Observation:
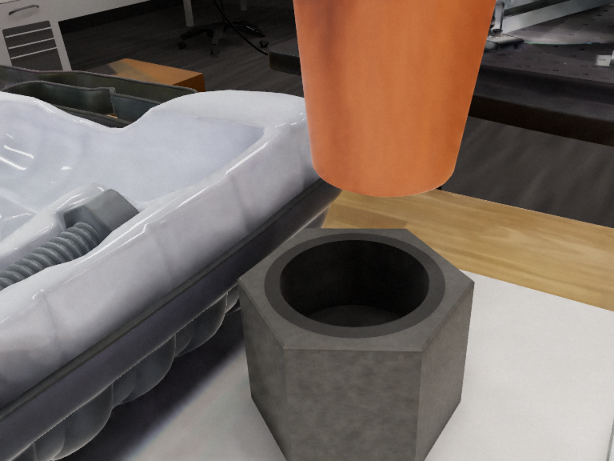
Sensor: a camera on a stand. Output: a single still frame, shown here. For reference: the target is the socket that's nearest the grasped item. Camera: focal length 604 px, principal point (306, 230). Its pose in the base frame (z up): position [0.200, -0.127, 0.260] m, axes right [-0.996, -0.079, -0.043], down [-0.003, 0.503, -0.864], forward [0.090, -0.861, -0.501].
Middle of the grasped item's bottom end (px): (382, 166)
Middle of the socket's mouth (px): (353, 278)
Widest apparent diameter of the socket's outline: 150 px
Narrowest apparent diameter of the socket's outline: 87 px
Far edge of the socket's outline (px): (355, 240)
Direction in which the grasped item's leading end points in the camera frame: [0.00, 0.86, 0.51]
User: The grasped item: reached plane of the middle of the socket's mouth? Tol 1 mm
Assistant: No
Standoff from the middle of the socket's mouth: 31.2 mm
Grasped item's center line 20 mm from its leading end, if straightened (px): (383, 72)
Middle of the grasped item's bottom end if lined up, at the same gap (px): (353, 160)
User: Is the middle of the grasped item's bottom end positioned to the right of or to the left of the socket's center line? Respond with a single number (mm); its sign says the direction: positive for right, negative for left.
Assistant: +6.2
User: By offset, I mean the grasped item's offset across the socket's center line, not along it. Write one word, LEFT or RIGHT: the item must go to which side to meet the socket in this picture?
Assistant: LEFT
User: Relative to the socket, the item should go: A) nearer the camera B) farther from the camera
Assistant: B
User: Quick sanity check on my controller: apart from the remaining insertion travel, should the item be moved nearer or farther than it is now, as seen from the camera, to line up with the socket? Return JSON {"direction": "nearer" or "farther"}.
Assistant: {"direction": "farther"}
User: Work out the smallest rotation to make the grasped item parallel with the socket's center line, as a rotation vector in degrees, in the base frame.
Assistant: [1, 2, 0]
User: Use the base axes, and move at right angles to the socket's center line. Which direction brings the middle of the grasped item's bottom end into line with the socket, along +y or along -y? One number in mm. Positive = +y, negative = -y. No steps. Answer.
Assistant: -3.2
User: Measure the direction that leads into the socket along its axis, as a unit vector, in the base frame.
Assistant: [0.00, 0.00, -1.00]
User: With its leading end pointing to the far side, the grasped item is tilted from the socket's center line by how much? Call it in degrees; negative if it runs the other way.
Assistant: +1
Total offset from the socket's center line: 6.9 mm
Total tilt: 2°
